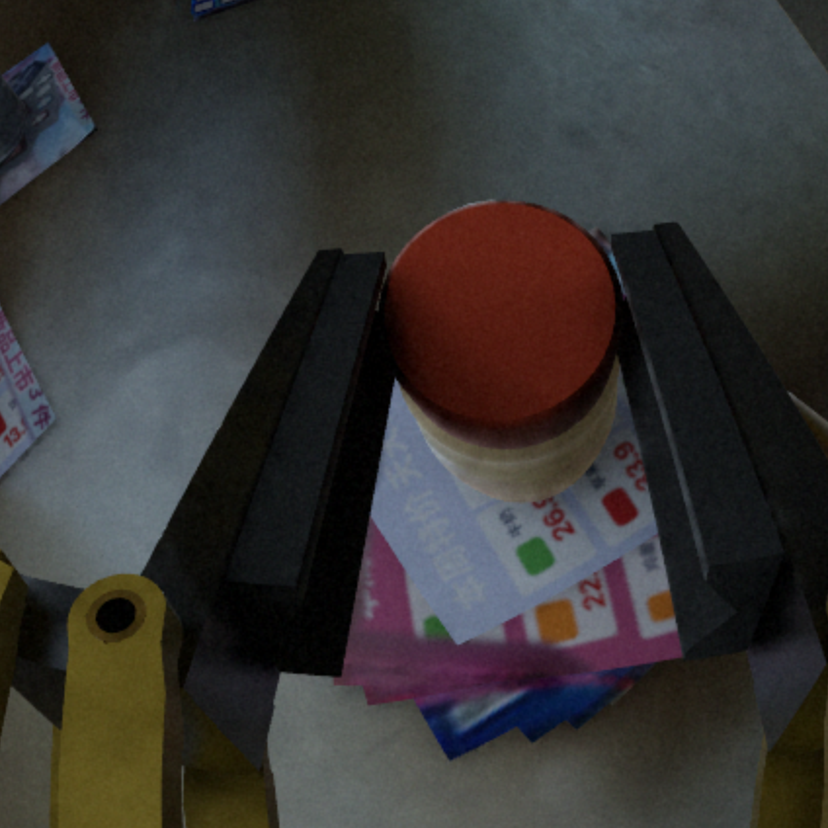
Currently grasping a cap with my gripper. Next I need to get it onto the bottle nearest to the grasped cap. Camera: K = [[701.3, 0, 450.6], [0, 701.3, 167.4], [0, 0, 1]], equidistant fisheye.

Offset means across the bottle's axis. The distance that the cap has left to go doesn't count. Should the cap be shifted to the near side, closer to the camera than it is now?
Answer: No
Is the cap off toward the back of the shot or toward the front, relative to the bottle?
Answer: Toward the front
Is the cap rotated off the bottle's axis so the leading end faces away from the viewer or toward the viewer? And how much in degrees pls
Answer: away, 4°
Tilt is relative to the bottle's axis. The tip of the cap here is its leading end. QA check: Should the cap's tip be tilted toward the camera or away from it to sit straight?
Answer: The tip should be tilted 4° toward the camera.
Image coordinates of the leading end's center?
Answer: (506, 343)
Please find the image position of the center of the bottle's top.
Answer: (491, 273)
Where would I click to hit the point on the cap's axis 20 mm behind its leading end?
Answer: (498, 305)
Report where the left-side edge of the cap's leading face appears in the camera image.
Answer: (400, 362)
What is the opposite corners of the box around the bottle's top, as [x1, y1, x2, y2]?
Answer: [405, 200, 578, 354]
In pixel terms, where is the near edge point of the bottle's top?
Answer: (507, 354)
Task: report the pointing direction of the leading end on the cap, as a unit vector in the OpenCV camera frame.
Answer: [0.13, 0.52, 0.84]
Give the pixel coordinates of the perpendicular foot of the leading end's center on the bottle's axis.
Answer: (488, 260)
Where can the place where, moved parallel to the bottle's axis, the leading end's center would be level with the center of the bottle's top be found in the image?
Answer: (508, 353)
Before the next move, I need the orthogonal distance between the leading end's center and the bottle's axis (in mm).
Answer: 18.0 mm
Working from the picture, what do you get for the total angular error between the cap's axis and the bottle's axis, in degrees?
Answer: 4°
